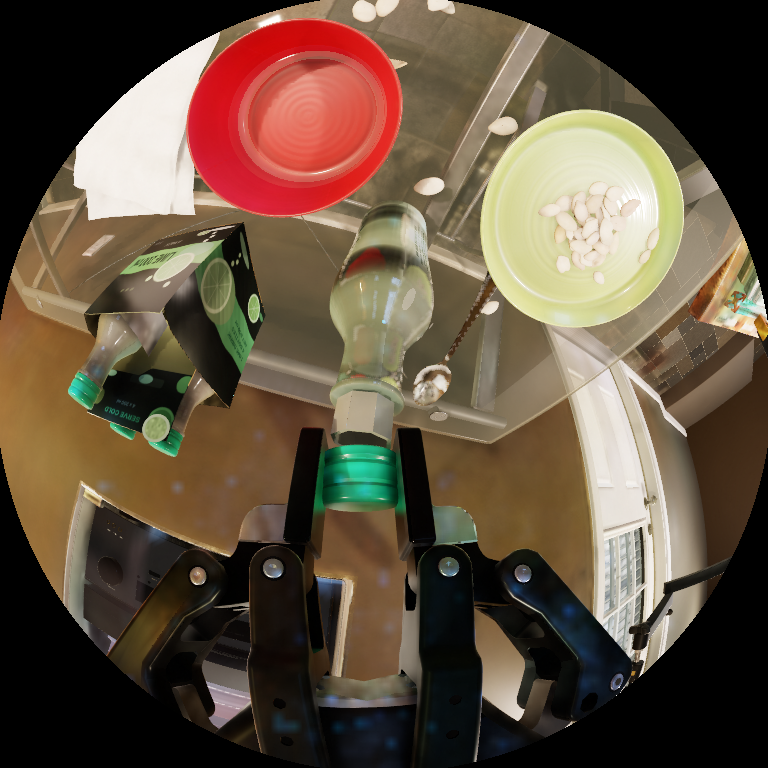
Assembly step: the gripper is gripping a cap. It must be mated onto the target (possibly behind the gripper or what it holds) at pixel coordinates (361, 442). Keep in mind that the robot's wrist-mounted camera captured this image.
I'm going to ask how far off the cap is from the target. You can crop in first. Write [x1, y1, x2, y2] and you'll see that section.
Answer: [290, 390, 410, 510]
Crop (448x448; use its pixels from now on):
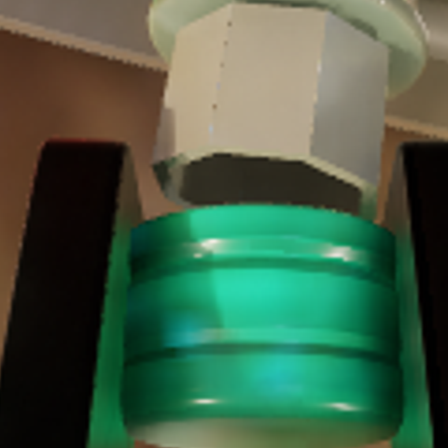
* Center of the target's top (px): (266, 194)
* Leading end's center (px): (260, 253)
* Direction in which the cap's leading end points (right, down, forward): [-0.04, -0.82, 0.57]
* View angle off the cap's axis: 71°
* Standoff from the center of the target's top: 3.7 mm
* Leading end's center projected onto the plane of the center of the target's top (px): (265, 215)
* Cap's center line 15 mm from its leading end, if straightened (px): (238, 418)

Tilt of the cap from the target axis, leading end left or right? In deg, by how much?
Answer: Left, 7°

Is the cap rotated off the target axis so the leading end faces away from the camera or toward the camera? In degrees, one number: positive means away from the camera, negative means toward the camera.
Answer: +1

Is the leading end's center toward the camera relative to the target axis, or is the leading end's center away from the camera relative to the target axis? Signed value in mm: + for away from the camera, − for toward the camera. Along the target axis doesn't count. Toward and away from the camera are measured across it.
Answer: +5.3

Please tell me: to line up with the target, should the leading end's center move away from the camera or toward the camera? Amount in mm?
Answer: Toward, 5.3 mm
